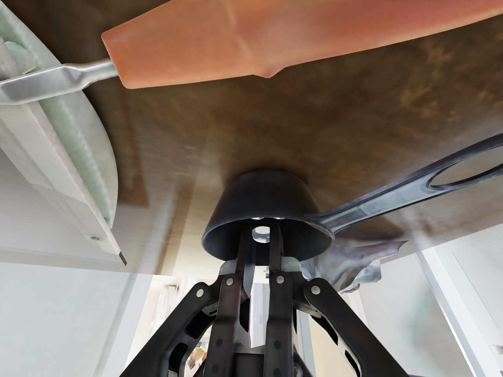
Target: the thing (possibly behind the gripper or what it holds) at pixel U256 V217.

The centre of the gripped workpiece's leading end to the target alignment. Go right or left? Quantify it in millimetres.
left, 5 mm
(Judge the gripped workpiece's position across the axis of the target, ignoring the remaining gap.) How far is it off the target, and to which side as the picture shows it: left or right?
5 mm to the right
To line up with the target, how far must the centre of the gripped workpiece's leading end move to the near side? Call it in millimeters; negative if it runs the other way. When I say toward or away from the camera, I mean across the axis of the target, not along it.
-2
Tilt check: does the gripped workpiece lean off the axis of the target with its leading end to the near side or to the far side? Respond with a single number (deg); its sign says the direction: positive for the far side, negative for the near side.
1.2
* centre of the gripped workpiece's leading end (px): [263, 230]
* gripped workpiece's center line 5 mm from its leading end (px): [263, 236]
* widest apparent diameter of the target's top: 13 px
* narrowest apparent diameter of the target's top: 6 px
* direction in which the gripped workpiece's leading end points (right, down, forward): [0.04, -0.79, 0.62]
